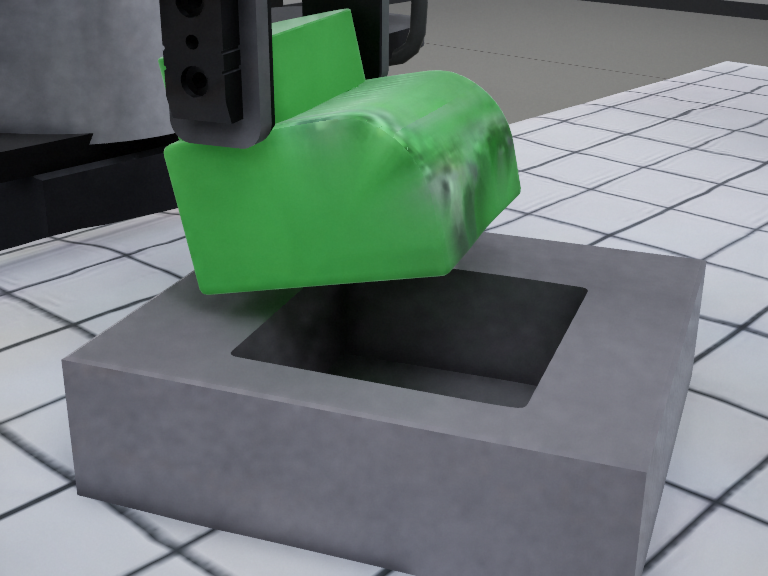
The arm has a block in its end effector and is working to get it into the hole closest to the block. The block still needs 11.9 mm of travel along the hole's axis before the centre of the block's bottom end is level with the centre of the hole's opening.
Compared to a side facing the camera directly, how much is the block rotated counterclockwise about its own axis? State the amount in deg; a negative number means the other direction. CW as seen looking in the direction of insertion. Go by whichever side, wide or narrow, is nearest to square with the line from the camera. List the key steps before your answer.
Across its bottom, its midline runs from (258, 253) to (490, 231)
Square to the camera, that would run from (244, 270) to (493, 215)
So it's rolled about 26° clockwise
Final answer: -26

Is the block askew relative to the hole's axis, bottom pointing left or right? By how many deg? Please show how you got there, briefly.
Bottom at (368, 242)
50 mm back along its center line: (324, 41)
If it were straight, that would be at (369, 39)
The difference has a component of 45.7 px left
At about 4.29 px/mm, that's 45.7 / 4.29 = 10.7 mm
Its back end leans asin(10.7 / 50) = 12° that way, so its bottom points right
Final answer: 12° right

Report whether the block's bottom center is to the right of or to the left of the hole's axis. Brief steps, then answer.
Bottom at (368, 242), hole at (419, 318)
Gap along the axis ≈ 11.9 mm
Pushed straight in, it lands at (368, 286)
Its miss has a component of 50.8 px left
Scale that way ≈ 4.09 px/mm
Offset = 50.8 / 4.09 = 12.4 mm
Final answer: left

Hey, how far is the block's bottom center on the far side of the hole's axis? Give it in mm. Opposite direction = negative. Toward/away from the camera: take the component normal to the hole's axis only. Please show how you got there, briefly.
Bottom at (368, 242), hole at (419, 318)
Gap along the axis ≈ 11.9 mm
Pushed straight in, it lands at (368, 286)
Its miss has a component of 31.4 px to the far side
Scale that way ≈ 1.61 px/mm
Offset = 31.4 / 1.61 = 19.5 mm
Final answer: 19.5

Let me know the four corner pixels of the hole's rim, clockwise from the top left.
(222, 355), (343, 252), (589, 287), (524, 410)

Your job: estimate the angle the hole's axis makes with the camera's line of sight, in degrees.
66

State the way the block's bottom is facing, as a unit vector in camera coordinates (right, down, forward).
[0.21, 0.93, 0.30]

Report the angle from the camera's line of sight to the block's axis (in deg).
75
